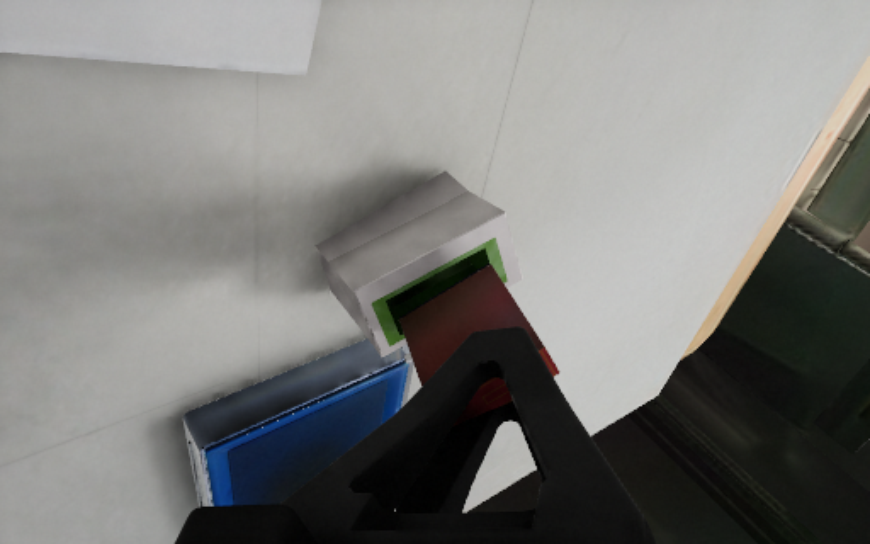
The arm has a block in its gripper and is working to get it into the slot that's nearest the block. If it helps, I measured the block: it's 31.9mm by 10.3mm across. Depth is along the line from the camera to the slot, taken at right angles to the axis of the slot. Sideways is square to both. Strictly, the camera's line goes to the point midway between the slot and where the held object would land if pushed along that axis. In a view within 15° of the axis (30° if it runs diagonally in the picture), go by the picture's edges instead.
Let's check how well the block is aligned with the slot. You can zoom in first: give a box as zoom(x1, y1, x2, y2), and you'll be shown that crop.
zoom(300, 180, 590, 470)
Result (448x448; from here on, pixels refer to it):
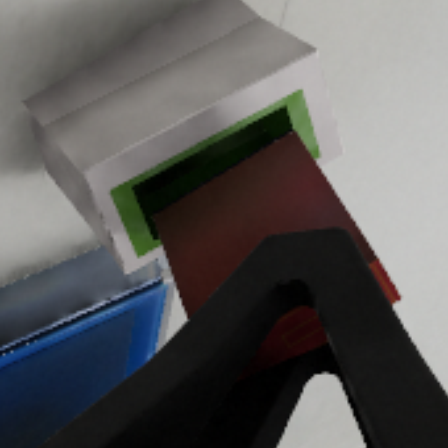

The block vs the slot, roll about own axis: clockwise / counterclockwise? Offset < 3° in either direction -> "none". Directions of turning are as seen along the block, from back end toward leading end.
counterclockwise

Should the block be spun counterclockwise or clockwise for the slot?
Clockwise

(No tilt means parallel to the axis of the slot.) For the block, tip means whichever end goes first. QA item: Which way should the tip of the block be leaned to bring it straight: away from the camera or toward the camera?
The tip should be leaned 4° toward the camera.

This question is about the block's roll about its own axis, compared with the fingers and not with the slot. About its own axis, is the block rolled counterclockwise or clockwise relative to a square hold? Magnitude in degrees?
11° counterclockwise

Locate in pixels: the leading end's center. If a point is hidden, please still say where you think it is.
[233, 187]

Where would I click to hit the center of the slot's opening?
[220, 172]

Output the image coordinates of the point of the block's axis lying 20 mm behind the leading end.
[262, 247]

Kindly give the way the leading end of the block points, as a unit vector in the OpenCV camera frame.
[-0.24, -0.49, 0.84]

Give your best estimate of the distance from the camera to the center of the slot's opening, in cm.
20.0 cm

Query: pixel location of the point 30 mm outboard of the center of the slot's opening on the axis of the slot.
[295, 240]

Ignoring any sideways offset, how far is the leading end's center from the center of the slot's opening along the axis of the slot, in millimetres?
7.4 mm

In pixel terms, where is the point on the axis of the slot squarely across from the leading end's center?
[236, 187]

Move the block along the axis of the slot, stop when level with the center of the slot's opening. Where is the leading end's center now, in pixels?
[216, 172]
